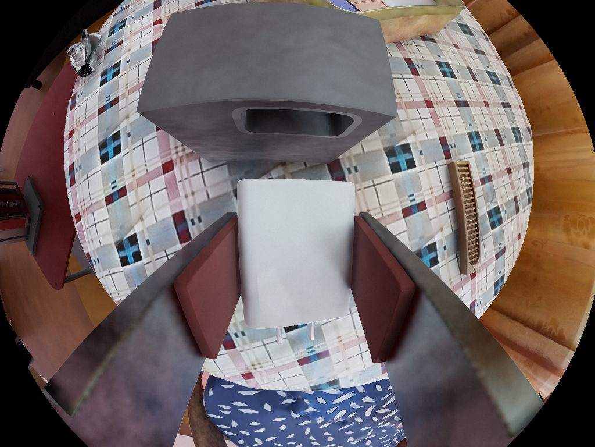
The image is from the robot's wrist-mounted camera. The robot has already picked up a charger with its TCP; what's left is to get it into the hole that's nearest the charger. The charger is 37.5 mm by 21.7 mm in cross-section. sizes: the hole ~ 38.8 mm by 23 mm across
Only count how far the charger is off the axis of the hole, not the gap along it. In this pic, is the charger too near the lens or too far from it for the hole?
Too near
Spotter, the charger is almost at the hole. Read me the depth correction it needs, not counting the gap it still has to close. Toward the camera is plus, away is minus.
-2.5 mm
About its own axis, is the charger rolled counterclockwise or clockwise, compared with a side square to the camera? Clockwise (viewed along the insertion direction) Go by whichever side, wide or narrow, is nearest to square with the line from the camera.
Clockwise
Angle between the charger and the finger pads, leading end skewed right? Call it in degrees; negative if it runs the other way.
0
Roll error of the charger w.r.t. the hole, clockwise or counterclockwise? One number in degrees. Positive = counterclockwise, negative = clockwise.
-7
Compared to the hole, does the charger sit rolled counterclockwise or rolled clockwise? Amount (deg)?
Clockwise, 7°
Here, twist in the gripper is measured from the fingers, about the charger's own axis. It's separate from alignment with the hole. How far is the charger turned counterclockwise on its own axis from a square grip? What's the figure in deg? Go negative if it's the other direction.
-16
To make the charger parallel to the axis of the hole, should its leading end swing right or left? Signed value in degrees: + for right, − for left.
1
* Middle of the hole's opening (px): (296, 123)
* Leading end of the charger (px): (294, 182)
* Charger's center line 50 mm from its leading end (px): (295, 319)
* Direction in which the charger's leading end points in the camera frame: [0.00, -1.00, -0.09]
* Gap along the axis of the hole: 22.1 mm
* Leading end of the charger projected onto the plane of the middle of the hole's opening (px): (296, 121)
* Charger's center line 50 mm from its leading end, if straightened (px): (292, 320)
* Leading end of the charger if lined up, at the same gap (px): (294, 183)
